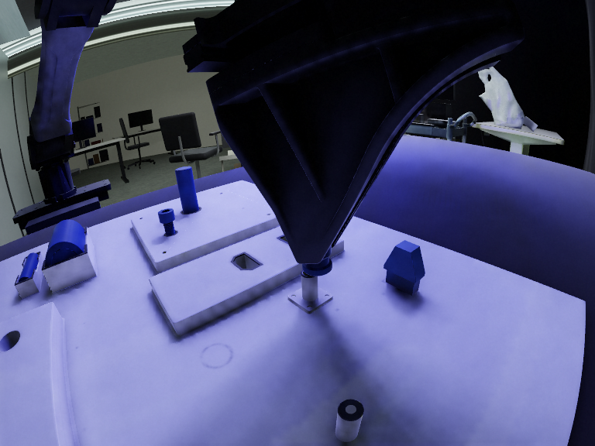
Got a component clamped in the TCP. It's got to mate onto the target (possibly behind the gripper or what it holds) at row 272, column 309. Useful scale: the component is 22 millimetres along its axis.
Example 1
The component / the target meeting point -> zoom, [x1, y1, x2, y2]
[280, 210, 380, 310]
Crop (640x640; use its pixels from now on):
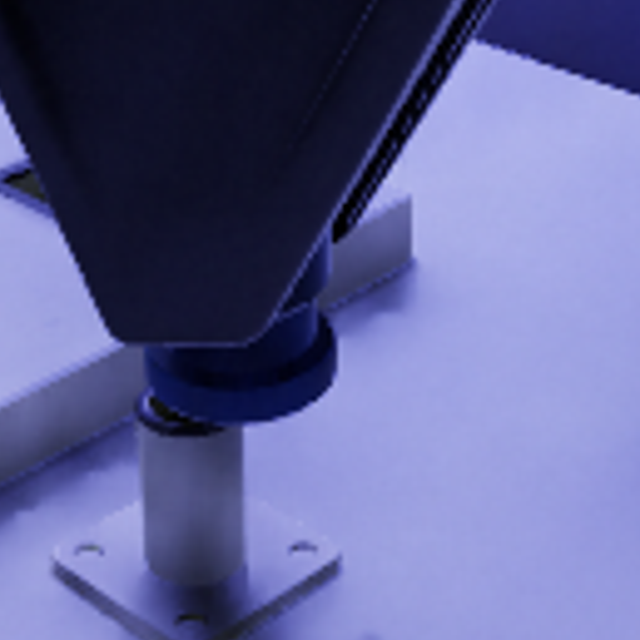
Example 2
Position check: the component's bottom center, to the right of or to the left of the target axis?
right
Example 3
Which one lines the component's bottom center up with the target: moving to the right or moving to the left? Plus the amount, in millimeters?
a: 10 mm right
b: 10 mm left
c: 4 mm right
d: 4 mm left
d
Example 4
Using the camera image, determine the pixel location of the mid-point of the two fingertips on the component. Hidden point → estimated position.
(243, 285)
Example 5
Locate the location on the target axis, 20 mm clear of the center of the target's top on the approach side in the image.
(178, 168)
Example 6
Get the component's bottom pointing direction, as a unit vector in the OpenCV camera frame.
[0.07, 0.91, 0.42]
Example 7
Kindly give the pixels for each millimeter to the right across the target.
13.0
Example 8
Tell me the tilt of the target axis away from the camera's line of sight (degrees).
56°
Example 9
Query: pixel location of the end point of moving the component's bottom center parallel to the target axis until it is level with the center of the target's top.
(242, 397)
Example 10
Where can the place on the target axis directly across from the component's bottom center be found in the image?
(187, 376)
